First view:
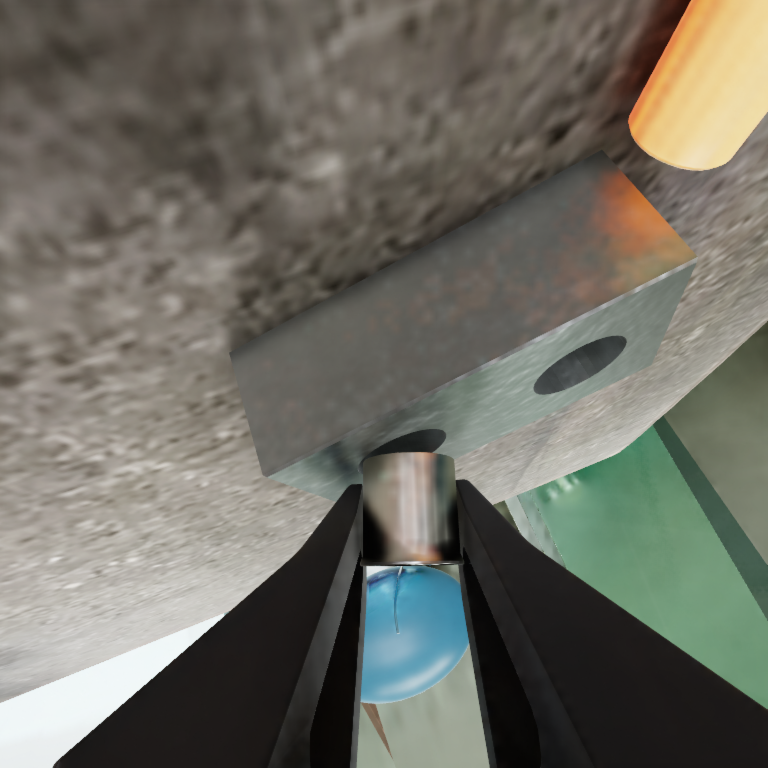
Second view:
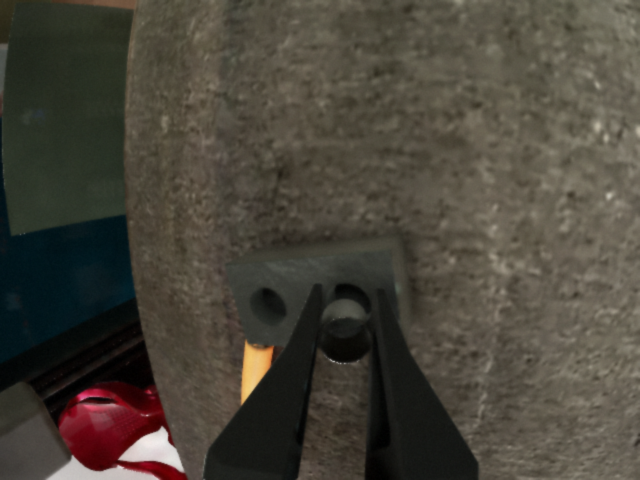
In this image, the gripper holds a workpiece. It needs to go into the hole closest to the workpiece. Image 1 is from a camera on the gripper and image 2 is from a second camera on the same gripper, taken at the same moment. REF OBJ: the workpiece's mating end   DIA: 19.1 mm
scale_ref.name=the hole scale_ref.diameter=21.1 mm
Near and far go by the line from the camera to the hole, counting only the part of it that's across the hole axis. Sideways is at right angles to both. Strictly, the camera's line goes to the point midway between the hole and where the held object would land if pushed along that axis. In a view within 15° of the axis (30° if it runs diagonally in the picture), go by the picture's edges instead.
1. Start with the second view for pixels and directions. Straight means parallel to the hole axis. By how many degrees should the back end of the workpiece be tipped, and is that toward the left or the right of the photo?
15°, toward the left.
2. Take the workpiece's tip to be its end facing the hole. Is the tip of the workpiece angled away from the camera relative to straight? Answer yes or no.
yes
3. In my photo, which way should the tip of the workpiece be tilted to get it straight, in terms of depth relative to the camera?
Toward the camera
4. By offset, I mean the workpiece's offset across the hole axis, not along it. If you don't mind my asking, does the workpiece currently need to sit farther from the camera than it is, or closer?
closer
